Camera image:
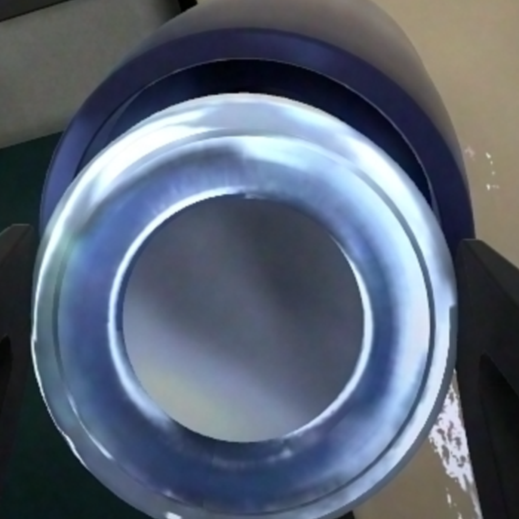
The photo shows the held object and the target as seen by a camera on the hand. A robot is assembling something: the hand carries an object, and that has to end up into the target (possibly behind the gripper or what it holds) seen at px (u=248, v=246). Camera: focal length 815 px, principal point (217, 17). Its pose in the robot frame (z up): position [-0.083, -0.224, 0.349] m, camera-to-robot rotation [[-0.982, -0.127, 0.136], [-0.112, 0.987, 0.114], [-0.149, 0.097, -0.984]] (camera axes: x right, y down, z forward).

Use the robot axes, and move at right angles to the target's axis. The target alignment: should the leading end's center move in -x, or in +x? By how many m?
0.000 m
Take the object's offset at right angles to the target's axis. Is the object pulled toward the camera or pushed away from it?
pushed
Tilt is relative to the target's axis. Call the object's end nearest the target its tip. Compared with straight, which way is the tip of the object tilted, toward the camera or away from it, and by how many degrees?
Away from the camera, 10°
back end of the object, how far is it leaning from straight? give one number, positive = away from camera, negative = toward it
-10°
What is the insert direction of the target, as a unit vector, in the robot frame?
[0.00, 0.00, -1.00]
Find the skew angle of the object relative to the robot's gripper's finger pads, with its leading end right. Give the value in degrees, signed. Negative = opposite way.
0
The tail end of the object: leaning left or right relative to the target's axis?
right
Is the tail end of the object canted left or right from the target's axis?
right
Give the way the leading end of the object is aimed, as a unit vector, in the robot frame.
[0.11, 0.15, -0.98]
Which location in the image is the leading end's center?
(242, 288)
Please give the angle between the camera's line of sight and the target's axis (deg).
22
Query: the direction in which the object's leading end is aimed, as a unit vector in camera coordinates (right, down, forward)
[0.02, 0.04, 1.00]
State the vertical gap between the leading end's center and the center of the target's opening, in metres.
0.008
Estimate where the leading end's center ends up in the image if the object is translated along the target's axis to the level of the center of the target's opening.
(248, 267)
